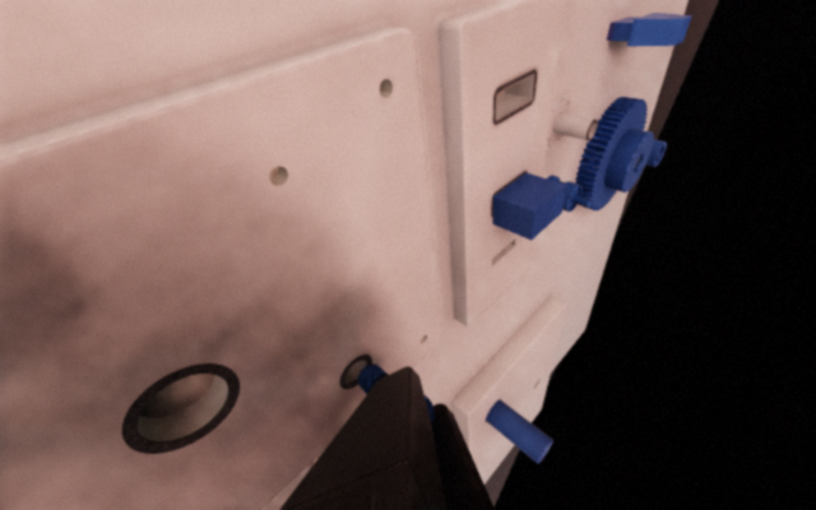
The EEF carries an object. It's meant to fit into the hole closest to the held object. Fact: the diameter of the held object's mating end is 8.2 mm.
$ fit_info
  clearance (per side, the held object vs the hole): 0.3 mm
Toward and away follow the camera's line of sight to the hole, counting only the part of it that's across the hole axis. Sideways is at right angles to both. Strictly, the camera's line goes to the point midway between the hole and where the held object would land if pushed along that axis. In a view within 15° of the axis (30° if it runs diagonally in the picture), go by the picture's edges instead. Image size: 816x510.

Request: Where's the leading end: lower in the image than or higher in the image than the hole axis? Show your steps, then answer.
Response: Leading end at [369, 376], hole at [356, 372]
Gap along the axis ≈ 4.6 mm
Pushed straight in, it lands at [360, 367]
Its miss has a component of 6.1 px toward the top of the picture
Scale that way ≈ 3.32 px/mm
Offset = 6.1 / 3.32 = 1.8 mm
Final answer: Higher
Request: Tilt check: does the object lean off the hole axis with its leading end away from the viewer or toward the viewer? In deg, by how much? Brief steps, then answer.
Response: If it were straight, the object would be seen about 60° from end-on
It's seen about 32° from end-on
Its back end leans 60 - 32 = 28° toward the viewer, so its leading end points away from the viewer
Final answer: Away, 28°
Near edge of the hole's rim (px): [351, 366]
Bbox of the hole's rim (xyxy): [345, 360, 367, 384]
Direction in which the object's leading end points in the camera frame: [-0.46, -0.10, 0.88]
